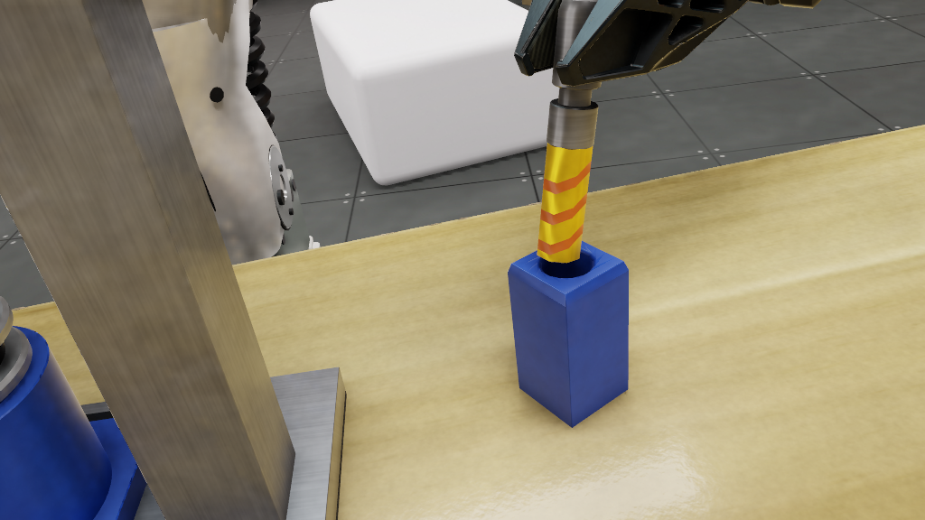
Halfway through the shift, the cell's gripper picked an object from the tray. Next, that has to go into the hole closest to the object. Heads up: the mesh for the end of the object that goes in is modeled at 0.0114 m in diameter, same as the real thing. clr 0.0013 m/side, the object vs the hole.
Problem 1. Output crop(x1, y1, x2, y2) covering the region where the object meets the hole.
crop(480, 40, 740, 300)
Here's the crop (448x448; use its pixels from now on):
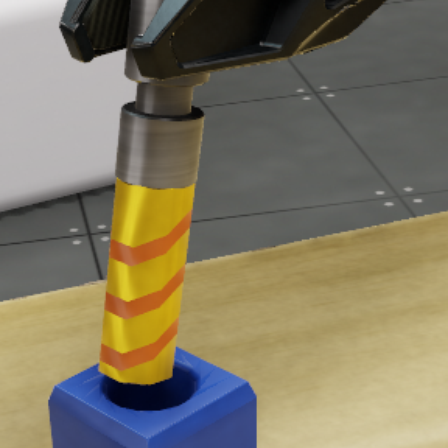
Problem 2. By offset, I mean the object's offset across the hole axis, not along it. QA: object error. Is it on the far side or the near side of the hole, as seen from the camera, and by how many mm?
Near side, 2.1 mm
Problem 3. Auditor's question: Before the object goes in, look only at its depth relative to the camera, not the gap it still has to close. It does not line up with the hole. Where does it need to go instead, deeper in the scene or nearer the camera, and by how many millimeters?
Deeper in the scene, 2.1 mm
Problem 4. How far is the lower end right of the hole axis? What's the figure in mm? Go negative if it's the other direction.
-2.3
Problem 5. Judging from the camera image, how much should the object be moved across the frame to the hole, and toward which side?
2.3 mm toward the right
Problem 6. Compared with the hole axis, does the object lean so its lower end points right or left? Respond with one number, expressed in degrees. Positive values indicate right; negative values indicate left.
-8
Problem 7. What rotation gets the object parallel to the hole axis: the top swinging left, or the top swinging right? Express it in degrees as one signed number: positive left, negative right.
8
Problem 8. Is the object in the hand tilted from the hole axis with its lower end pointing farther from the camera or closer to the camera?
closer
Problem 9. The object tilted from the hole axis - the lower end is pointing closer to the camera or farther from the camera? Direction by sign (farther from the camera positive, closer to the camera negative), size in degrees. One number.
-8
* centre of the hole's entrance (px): (150, 383)
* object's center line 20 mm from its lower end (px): (147, 249)
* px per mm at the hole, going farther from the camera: 3.4
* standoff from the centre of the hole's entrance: 4.1 mm
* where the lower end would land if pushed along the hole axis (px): (136, 390)
